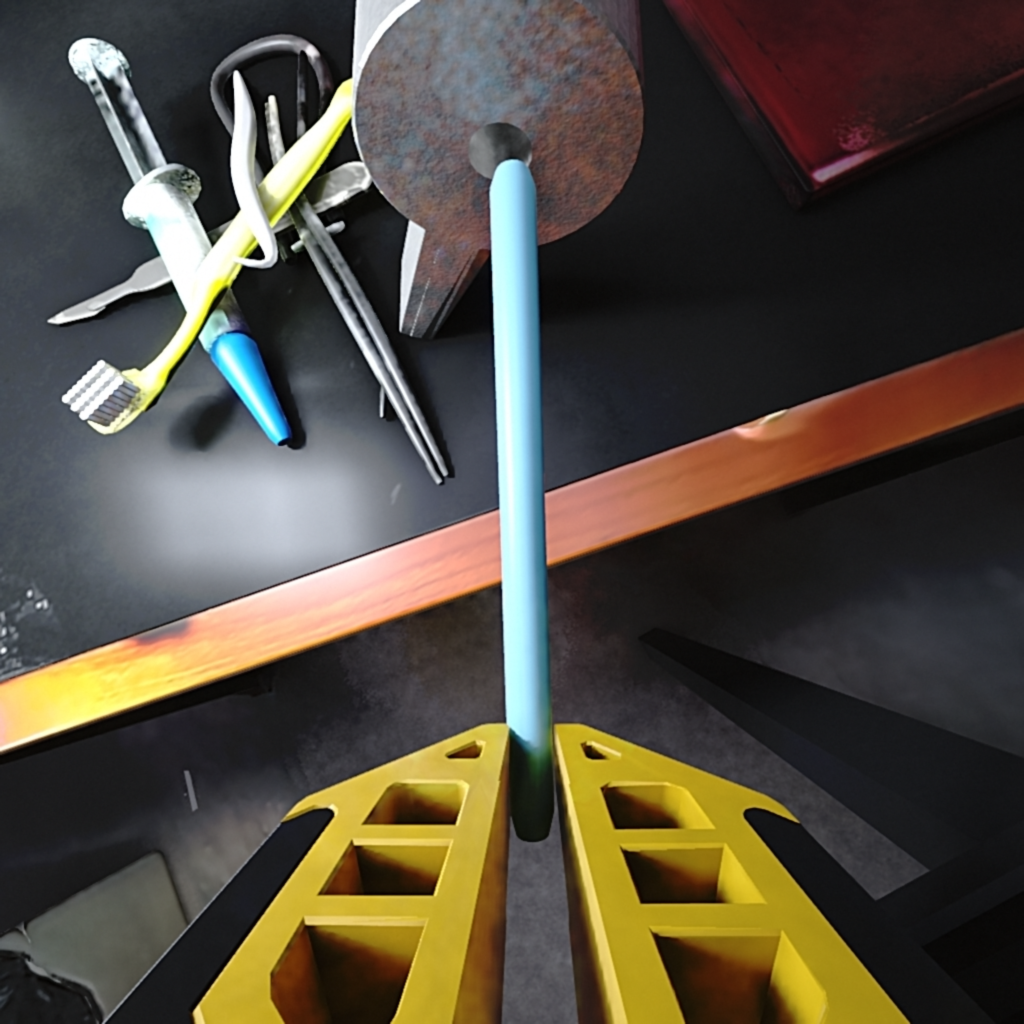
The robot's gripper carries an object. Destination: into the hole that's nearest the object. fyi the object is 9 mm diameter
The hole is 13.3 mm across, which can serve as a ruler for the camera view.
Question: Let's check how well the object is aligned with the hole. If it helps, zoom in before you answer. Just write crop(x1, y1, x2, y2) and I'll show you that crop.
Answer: crop(330, 0, 700, 370)
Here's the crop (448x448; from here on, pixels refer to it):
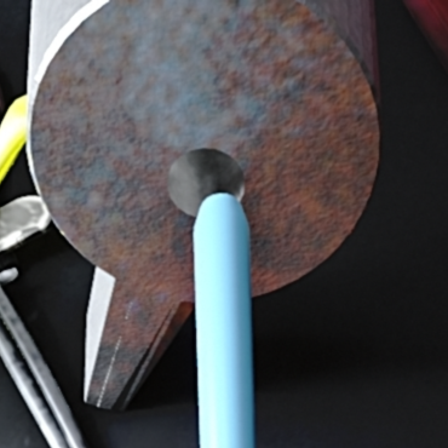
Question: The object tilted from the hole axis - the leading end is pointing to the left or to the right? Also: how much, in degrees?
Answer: Left, 1.0°
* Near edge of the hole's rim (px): (205, 147)
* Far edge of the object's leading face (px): (221, 228)
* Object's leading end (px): (221, 210)
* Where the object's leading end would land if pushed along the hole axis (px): (220, 167)
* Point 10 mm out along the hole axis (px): (206, 236)
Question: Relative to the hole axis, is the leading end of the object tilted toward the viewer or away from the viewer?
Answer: Toward
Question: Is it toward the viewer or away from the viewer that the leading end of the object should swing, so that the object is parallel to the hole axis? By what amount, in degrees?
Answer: Away, 3.8°
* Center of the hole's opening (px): (206, 185)
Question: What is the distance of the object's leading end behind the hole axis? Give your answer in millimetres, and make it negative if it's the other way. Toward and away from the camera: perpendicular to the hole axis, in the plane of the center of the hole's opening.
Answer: -3.3
